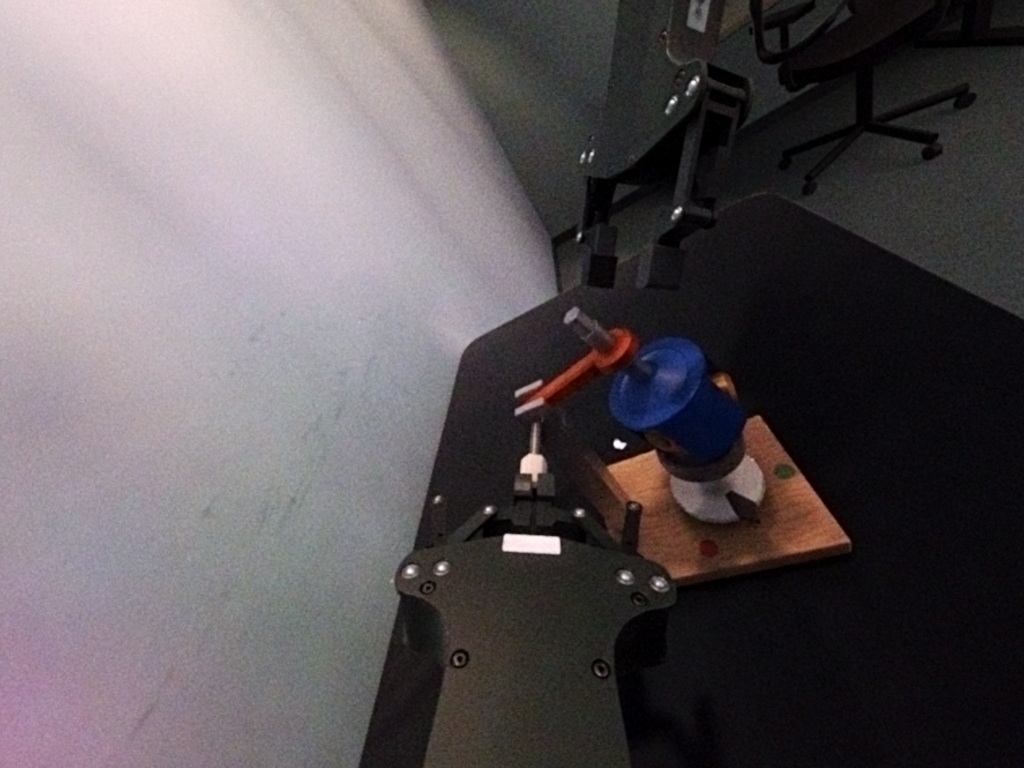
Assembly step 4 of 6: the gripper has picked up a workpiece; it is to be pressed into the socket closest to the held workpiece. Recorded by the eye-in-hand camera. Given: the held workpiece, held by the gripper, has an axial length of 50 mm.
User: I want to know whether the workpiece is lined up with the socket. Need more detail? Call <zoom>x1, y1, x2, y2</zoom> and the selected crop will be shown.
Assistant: <zoom>500, 390, 600, 490</zoom>
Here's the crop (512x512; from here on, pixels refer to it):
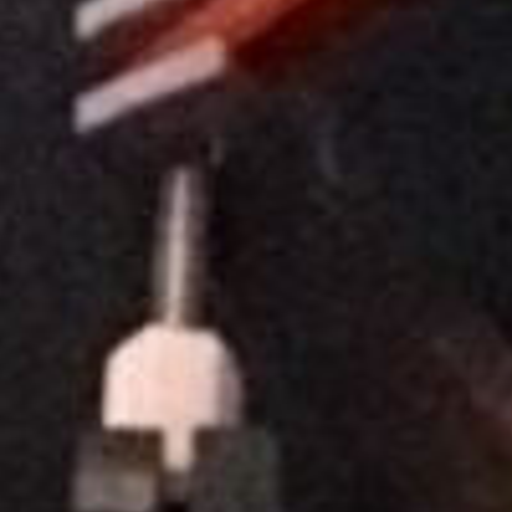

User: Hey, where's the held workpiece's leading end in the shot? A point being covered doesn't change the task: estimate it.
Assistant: (186, 179)

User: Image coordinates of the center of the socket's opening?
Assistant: (190, 150)

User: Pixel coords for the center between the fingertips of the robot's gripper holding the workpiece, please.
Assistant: (177, 489)

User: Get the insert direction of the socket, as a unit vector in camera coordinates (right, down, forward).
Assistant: [0.02, -0.65, 0.76]

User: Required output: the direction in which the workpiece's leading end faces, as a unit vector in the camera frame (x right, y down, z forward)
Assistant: [0.10, -0.62, 0.78]

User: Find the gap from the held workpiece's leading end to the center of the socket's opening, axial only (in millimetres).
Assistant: 1 mm

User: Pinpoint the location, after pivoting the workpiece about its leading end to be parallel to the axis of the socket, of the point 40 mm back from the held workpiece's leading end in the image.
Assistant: (200, 464)

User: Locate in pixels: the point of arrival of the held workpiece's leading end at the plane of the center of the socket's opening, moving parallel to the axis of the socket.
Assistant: (186, 171)

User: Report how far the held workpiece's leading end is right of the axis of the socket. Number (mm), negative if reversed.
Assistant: -1

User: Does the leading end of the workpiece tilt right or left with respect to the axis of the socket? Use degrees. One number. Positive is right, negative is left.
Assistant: 4

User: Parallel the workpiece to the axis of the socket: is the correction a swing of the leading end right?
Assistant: No

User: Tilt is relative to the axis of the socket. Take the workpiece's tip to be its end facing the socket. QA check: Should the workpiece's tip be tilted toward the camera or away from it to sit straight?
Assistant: The tip should be tilted 2° toward the camera.

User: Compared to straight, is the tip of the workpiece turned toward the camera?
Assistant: No

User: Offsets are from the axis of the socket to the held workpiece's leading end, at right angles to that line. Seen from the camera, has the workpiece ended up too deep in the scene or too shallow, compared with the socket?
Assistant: Too deep

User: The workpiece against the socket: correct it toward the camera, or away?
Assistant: toward the camera
